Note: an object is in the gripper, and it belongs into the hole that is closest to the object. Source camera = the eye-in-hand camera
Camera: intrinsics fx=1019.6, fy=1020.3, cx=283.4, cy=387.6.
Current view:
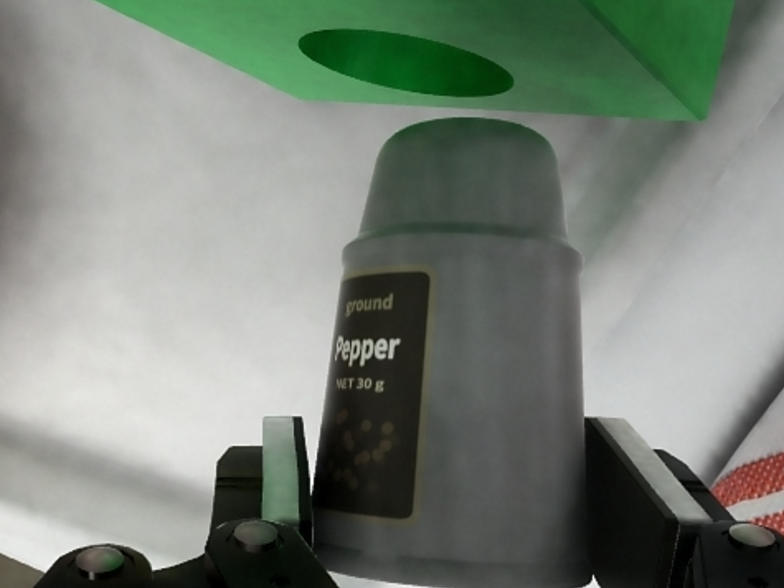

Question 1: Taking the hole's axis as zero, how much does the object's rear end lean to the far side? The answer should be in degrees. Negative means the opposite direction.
-6
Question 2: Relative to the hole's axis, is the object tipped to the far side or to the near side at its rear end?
near side
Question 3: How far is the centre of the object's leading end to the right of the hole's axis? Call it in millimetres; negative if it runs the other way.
12
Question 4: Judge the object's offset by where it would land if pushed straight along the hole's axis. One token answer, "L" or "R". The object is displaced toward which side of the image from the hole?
R
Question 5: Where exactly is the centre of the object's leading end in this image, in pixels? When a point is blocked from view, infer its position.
(467, 135)
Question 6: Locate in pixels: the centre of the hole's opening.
(404, 65)
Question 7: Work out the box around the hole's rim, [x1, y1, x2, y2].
[297, 29, 513, 97]
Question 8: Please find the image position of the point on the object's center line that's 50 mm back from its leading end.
(450, 440)
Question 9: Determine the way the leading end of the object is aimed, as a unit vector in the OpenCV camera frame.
[0.06, -1.00, 0.04]
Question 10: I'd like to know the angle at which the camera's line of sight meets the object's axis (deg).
73°
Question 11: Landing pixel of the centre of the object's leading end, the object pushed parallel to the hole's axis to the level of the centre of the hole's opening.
(479, 77)
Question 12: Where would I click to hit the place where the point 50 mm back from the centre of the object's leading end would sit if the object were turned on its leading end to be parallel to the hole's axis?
(403, 432)
